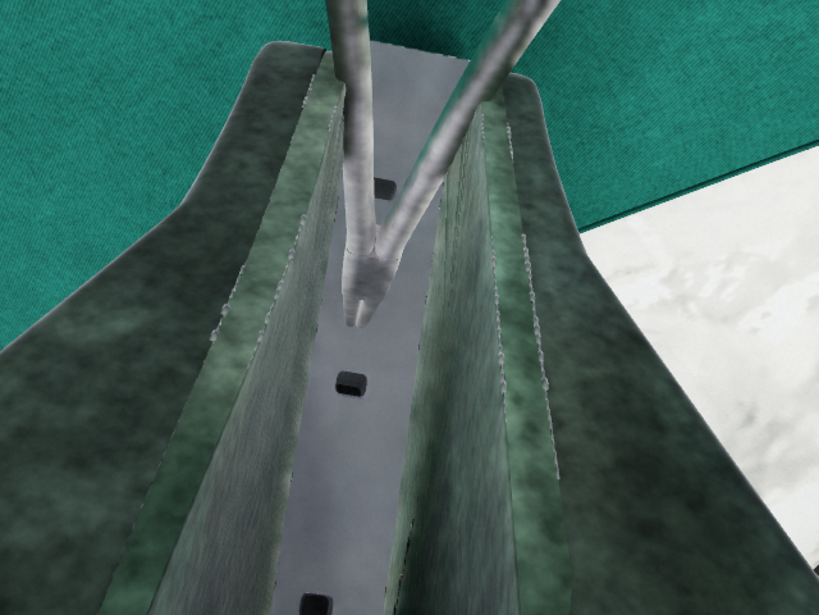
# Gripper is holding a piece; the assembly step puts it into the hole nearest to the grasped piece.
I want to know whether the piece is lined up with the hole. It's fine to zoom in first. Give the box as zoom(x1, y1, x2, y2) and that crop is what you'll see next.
zoom(230, 270, 440, 480)
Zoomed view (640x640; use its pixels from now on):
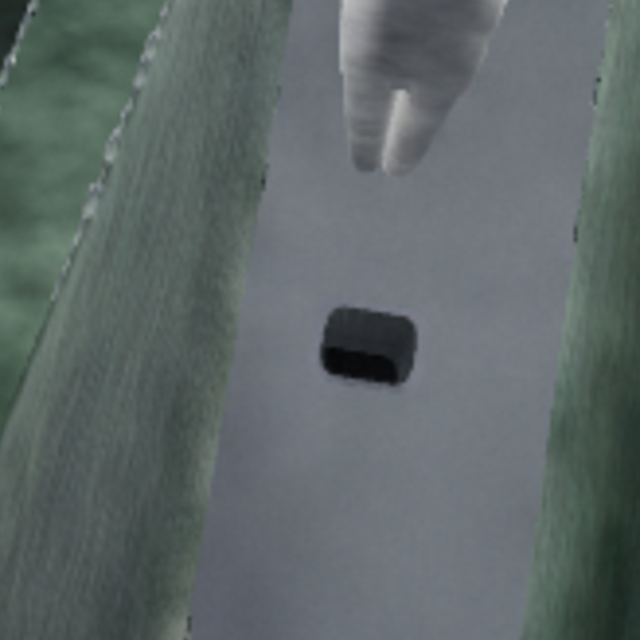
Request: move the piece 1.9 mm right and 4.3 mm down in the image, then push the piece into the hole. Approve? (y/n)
Yes. It's already straight, so go ahead.
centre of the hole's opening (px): [369, 345]
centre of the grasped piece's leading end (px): [381, 158]
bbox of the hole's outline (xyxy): [320, 306, 416, 384]
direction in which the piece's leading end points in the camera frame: [-0.12, 0.28, 0.95]
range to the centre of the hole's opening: 18.1 cm
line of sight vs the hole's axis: 13°
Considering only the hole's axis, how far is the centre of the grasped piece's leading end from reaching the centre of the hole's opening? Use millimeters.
Hard to tell when looking along the axis: roughly 20 to 39 mm. A look from the side would settle it.
